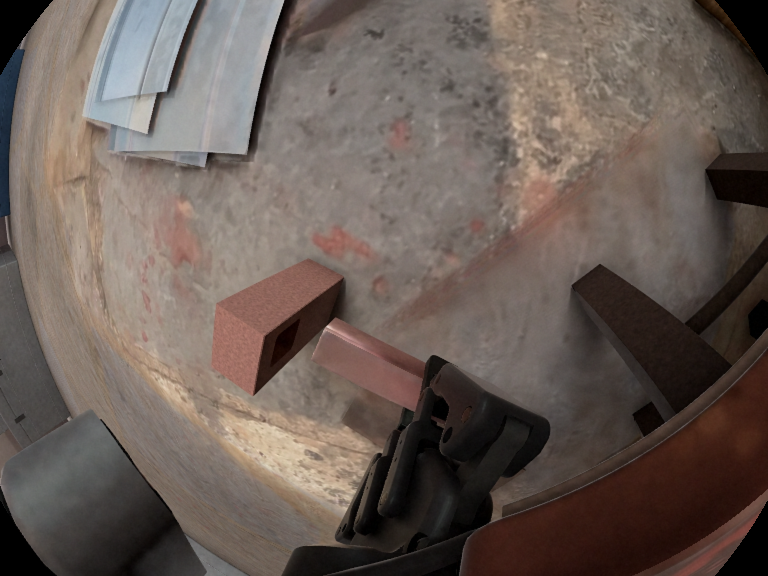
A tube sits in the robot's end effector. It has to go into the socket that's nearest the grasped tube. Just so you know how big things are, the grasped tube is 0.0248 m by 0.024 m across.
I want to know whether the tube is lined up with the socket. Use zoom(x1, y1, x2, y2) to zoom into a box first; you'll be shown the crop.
zoom(240, 220, 450, 430)
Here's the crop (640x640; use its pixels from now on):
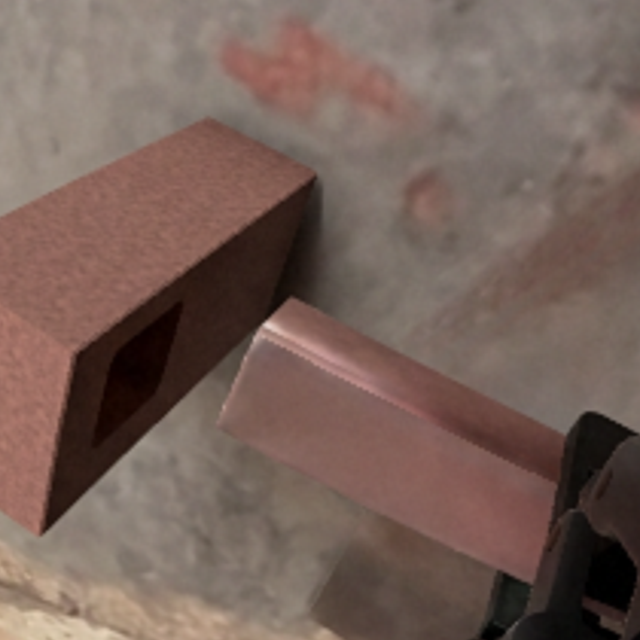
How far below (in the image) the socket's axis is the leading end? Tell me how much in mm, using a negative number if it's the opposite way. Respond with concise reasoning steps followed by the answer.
Leading end at [254, 360], socket at [137, 374]
Gap along the axis ≈ 19.2 mm
Pushed straight in, it lands at [174, 315]
Its miss has a component of 69.3 px toward the top of the picture
Scale that way ≈ 4.89 px/mm
Offset = 69.3 / 4.89 = 14.2 mm
Final answer: -14.2
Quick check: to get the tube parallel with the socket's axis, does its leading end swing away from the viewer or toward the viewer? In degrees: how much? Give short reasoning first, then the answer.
If it were straight, the tube would be seen about 78° from end-on
It's seen about 82° from end-on
Its rear end leans 82 - 78 = 4° away from the viewer, so its leading end points toward the viewer
Final answer: away, 4°
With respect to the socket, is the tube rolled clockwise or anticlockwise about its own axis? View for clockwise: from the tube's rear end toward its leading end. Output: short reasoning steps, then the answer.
Across its leading end, its midline runs from [233, 408] to [276, 310]
Matched to the socket, that would run from [236, 403] to [272, 314]
So it's rolled about 10° clockwise
Final answer: clockwise
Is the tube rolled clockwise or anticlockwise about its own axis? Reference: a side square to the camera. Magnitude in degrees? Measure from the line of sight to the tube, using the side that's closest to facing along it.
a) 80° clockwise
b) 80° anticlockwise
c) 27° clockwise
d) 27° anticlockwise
d
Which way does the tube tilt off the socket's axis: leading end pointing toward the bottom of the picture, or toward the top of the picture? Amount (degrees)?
down, 1°
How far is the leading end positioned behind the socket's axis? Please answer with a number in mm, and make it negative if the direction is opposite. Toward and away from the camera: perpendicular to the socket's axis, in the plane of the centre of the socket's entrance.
1.6
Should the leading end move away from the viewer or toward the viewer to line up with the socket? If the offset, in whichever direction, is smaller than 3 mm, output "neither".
neither
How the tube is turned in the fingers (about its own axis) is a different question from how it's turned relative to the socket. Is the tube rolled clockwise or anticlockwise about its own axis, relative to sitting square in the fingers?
clockwise
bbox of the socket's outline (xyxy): [89, 294, 186, 455]
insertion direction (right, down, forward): [-0.89, -0.45, 0.11]
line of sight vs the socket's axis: 72°
